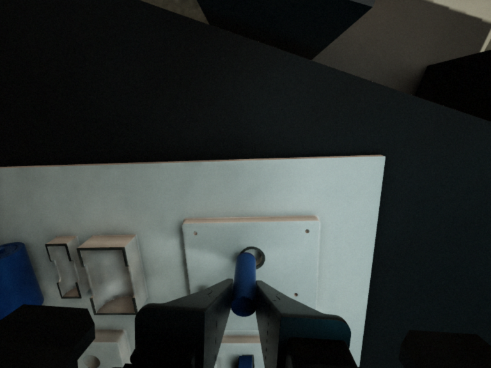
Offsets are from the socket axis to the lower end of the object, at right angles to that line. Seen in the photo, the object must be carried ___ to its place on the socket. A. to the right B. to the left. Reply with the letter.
A
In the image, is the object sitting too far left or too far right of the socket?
Left
